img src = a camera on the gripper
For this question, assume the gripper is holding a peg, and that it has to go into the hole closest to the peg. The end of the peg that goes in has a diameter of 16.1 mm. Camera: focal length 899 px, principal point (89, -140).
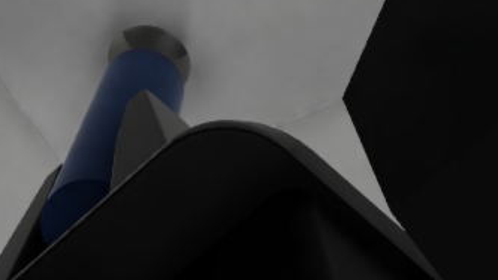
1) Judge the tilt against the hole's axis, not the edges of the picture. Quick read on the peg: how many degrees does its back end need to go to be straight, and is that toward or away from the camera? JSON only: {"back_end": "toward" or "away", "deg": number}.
{"back_end": "away", "deg": 10}
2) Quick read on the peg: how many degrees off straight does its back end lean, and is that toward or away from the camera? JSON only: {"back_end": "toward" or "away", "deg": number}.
{"back_end": "toward", "deg": 10}
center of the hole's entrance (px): (148, 62)
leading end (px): (143, 86)
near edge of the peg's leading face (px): (155, 49)
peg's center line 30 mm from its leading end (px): (117, 163)
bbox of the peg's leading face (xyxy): [103, 47, 184, 124]
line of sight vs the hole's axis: 34 degrees
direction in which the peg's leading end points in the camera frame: [0.20, -0.17, 0.96]
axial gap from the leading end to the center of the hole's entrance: 7.8 mm
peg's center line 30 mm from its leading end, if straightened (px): (111, 190)
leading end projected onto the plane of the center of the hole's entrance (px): (150, 64)
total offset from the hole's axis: 0.5 mm
